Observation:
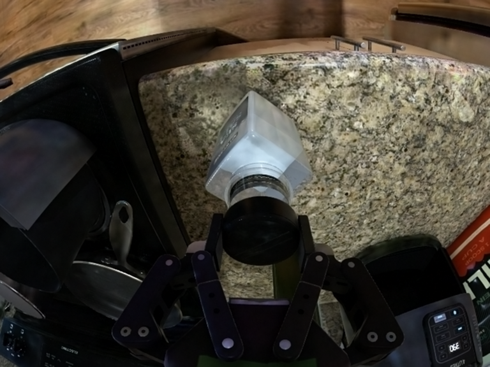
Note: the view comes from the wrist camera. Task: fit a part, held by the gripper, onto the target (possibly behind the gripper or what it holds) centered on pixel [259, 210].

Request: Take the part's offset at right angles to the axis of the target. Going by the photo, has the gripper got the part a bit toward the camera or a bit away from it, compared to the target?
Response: A bit away from the camera, 3.2 mm.

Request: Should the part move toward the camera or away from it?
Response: toward

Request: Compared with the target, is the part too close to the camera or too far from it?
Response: Too far
